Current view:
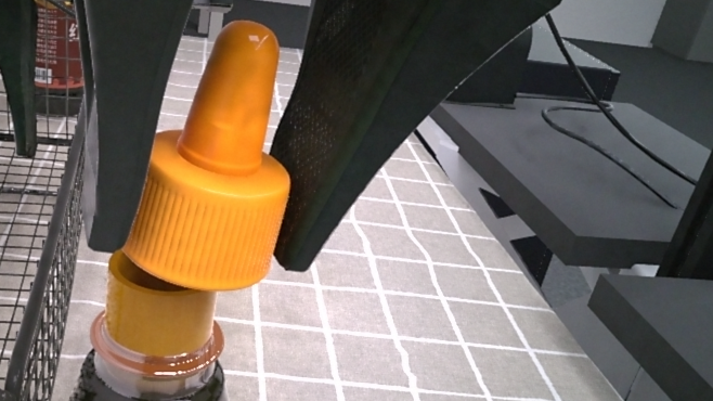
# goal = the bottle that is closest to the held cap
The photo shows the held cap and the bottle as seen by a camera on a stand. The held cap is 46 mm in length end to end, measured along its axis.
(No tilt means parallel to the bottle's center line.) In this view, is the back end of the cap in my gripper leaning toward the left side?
No

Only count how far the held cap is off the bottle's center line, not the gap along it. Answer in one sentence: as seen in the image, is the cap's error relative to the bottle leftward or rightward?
Its error is rightward.

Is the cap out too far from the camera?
No
